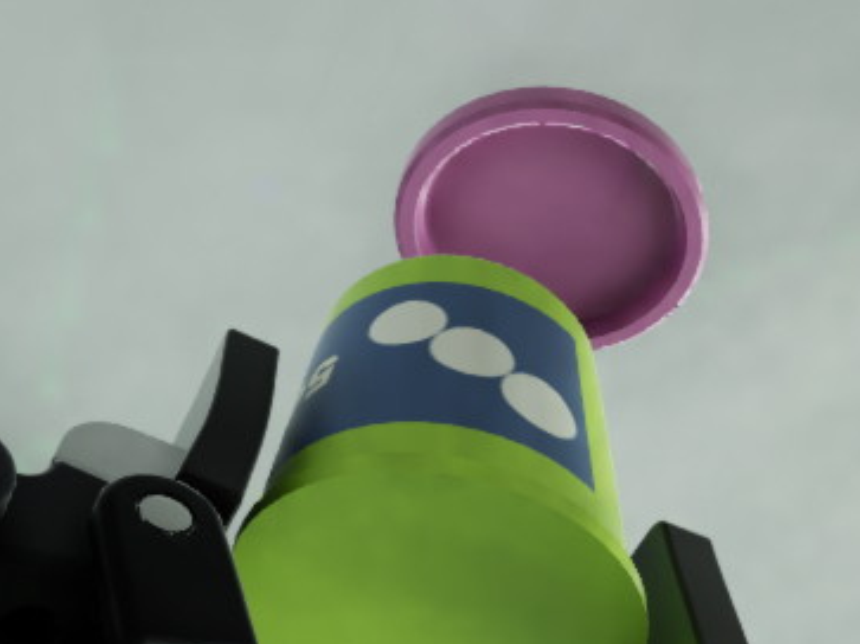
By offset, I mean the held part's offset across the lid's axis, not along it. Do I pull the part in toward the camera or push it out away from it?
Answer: Push it out away from the camera, 4.8 mm.

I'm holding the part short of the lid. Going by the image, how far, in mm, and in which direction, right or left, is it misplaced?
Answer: 11.4 mm, left

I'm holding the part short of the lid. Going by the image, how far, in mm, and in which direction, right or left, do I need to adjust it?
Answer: 11.4 mm, right
